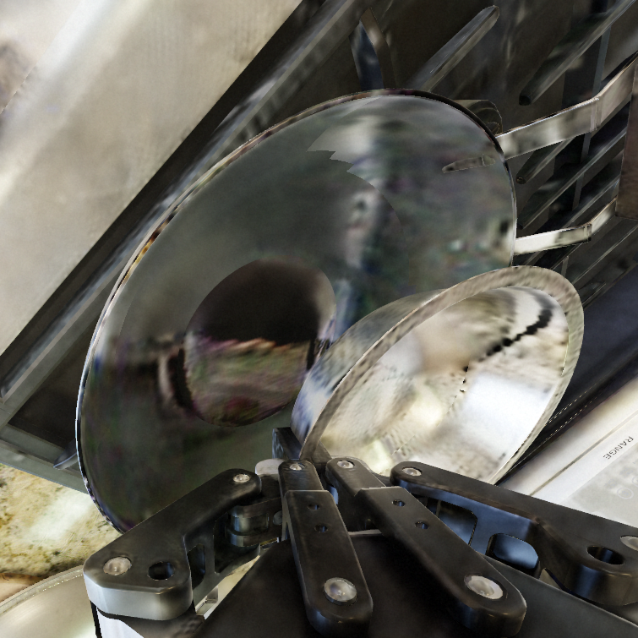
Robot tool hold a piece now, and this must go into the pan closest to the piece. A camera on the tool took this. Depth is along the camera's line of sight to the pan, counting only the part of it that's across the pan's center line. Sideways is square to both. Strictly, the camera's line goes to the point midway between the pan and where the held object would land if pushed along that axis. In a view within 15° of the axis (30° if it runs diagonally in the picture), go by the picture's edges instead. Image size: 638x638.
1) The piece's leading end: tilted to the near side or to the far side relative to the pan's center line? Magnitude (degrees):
Far side, 9°

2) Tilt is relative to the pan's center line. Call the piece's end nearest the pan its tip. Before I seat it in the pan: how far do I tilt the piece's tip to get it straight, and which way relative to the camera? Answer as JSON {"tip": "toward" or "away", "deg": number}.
{"tip": "toward", "deg": 9}

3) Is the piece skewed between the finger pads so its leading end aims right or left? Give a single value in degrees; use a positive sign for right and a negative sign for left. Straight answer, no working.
-19

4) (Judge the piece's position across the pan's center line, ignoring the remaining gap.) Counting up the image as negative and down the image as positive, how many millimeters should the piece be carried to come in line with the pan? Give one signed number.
+20.0 mm

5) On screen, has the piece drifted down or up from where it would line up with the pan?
Up
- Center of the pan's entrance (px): [316, 403]
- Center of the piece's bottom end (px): [361, 389]
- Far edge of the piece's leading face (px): [392, 416]
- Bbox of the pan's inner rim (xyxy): [81, 101, 503, 554]
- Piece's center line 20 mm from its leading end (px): [389, 408]
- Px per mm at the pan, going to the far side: 1.0
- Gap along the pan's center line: 18.4 mm
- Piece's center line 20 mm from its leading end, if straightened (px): [391, 411]
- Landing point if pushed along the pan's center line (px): [337, 371]
